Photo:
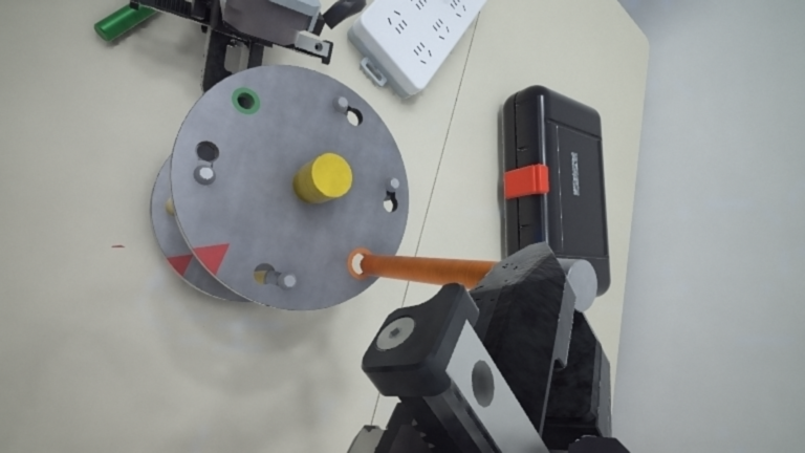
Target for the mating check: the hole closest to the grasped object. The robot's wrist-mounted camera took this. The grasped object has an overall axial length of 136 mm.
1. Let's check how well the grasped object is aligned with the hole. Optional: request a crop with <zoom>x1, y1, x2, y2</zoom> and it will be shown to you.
<zoom>330, 220, 440, 330</zoom>
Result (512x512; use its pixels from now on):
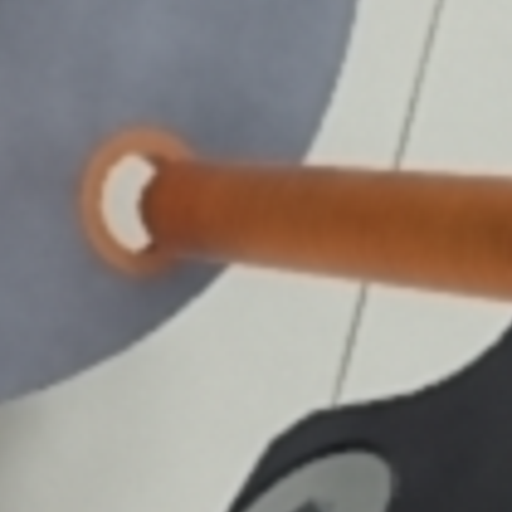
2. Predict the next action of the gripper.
Swing the grasped object's tail end 5° up in the image, pivoting on its leading end. Move the grasped object 0.07 cm up in the image and 0.17 cm towards the camera. Then slide it straight in.
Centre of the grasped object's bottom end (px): x=168, y=205
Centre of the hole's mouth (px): x=146, y=201
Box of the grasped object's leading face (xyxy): [133, 166, 202, 245]
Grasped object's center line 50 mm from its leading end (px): x=407, y=229
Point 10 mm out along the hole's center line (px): x=187, y=198
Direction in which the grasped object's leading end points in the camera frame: [-0.56, 0.03, 0.83]
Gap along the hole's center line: 0.25 cm
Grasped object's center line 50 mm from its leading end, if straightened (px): x=414, y=189
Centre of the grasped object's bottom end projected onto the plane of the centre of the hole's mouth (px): x=158, y=206
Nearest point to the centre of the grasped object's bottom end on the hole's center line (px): x=156, y=201
